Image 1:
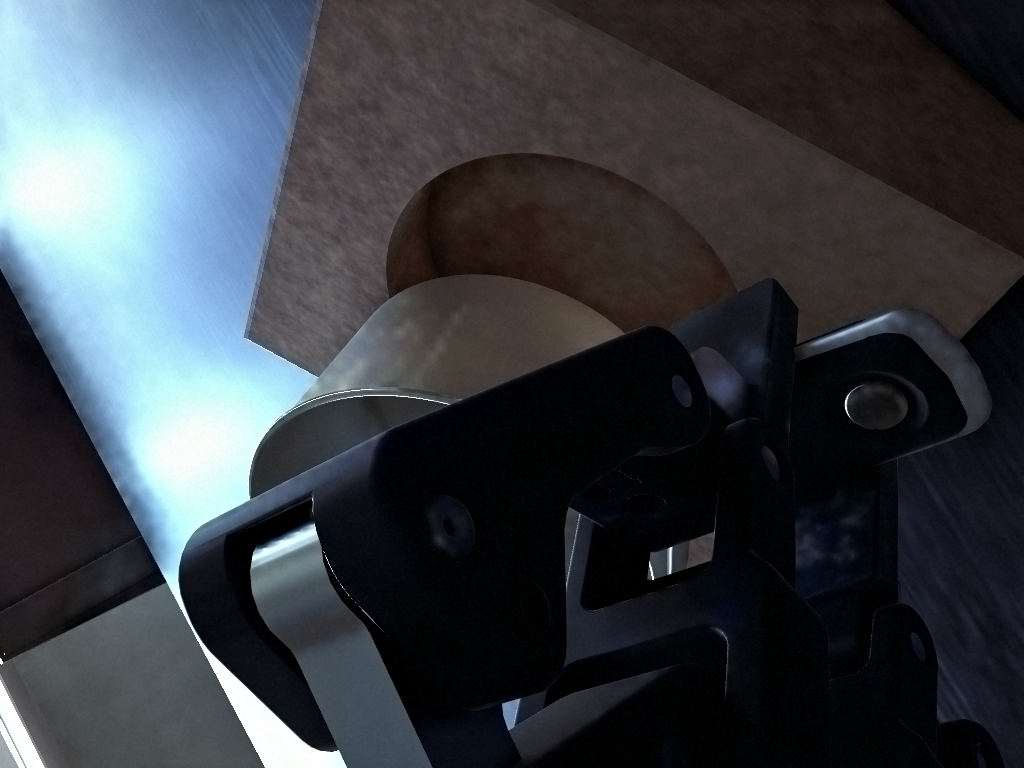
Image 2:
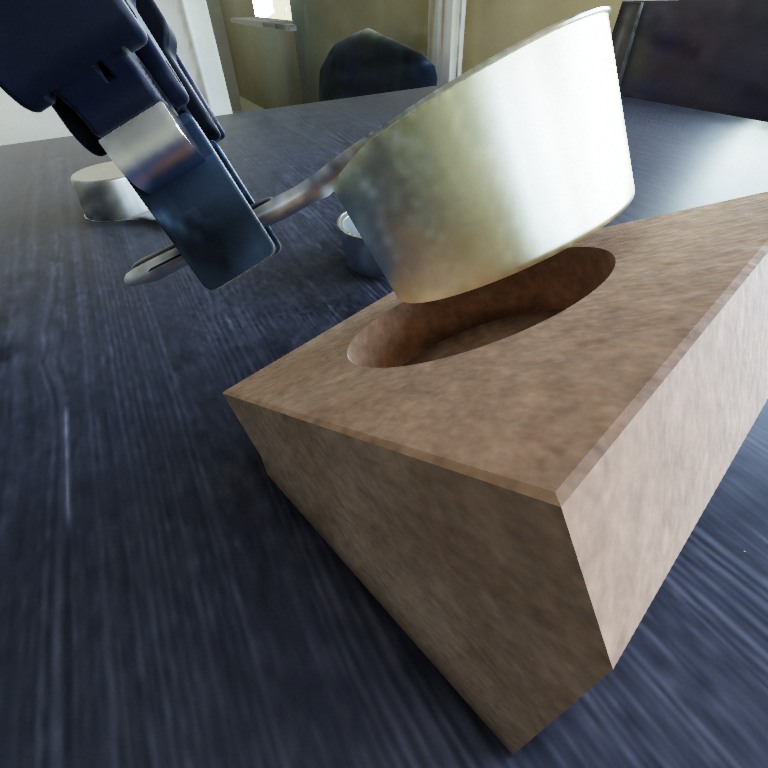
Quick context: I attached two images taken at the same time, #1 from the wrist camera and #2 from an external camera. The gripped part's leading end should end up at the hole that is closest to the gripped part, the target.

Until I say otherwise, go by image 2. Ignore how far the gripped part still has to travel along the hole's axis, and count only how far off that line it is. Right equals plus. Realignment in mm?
-15.9 mm
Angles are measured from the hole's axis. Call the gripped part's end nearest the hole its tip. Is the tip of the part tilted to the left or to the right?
The tip is tilted to the right.
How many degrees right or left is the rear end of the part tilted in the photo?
4° left.
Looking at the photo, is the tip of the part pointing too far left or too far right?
It's pointing too far right.
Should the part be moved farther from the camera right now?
No
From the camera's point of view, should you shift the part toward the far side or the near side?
The near side
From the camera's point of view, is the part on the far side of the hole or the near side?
The far side
